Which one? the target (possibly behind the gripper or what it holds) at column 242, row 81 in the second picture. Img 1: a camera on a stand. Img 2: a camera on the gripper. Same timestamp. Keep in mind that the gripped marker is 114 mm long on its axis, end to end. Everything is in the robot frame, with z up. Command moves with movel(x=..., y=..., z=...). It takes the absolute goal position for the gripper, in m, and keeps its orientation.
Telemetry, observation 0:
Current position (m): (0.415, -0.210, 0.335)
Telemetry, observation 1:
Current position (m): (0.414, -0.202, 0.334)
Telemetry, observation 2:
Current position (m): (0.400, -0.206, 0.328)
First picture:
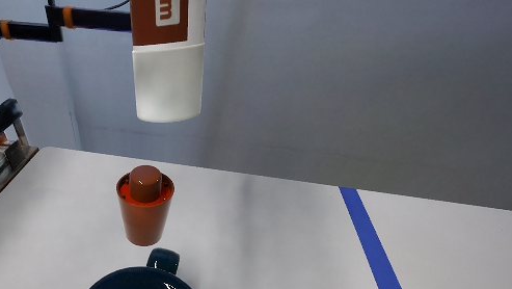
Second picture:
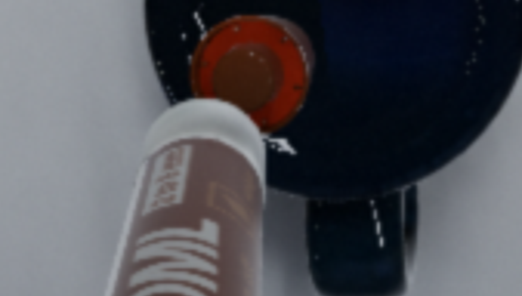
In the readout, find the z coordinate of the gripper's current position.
0.328 m

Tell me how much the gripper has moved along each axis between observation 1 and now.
(-0.014, -0.004, -0.006)
